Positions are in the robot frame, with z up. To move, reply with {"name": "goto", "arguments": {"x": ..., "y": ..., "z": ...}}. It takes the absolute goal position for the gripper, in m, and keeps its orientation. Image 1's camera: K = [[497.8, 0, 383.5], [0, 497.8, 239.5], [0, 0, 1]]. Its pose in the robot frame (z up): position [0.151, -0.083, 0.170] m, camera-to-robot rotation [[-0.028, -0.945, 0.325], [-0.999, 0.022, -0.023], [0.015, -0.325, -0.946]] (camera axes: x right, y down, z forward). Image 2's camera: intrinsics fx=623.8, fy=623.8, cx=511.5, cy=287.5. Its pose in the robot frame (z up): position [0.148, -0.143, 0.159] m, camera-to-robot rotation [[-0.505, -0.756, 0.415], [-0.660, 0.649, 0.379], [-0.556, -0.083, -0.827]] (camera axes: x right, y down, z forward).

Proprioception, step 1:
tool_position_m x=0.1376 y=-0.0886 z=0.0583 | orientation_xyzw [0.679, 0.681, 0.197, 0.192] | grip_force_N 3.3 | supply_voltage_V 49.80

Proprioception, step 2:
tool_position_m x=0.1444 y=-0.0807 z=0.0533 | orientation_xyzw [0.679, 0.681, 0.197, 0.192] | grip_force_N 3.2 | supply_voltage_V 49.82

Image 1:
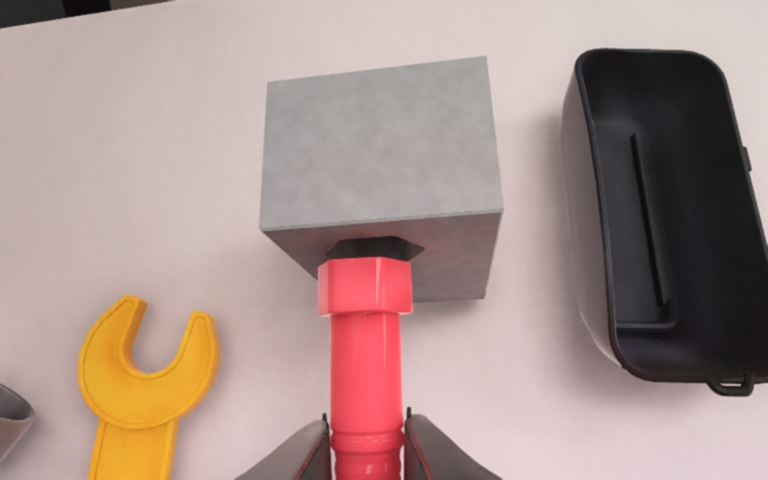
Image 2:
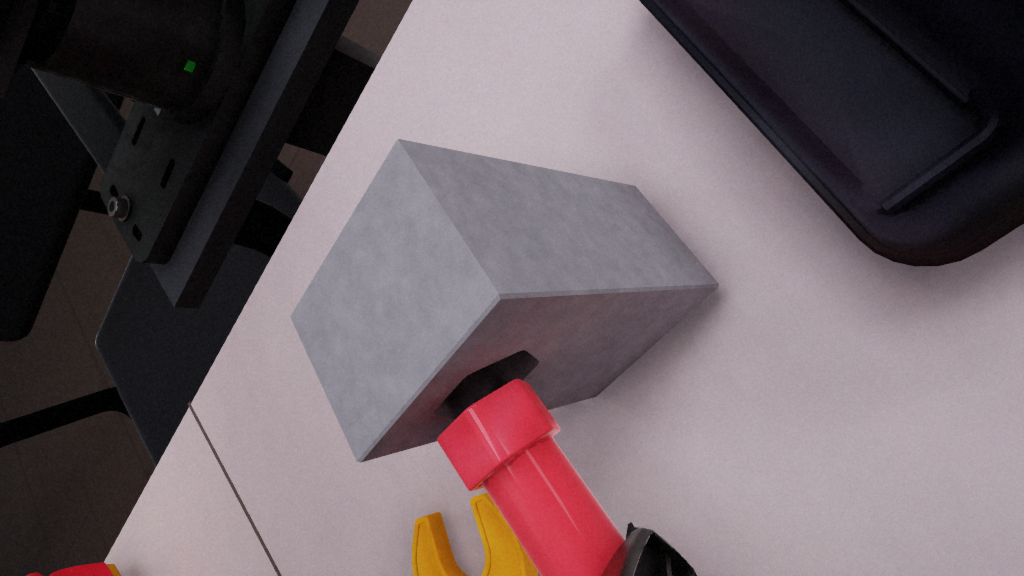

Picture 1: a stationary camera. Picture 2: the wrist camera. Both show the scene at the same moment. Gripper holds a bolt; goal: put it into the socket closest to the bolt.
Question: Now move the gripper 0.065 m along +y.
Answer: {"name": "goto", "arguments": {"x": 0.1444, "y": -0.0157, "z": 0.0533}}

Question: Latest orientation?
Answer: [0.679, 0.681, 0.197, 0.192]

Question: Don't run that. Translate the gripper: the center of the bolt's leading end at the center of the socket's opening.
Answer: {"name": "goto", "arguments": {"x": 0.1478, "y": -0.0833, "z": 0.0517}}

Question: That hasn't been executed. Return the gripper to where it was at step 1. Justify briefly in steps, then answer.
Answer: Now at x=0.1444 y=-0.0807 z=0.0533
Move by x=-0.0068 y=-0.0079 z=0.0050
x: 0.1444 - 0.0068 = 0.1376
y: -0.0807 - 0.0079 = -0.0886
z: 0.0533 + 0.0050 = 0.0583
Answer: {"name": "goto", "arguments": {"x": 0.1376, "y": -0.0886, "z": 0.0583}}
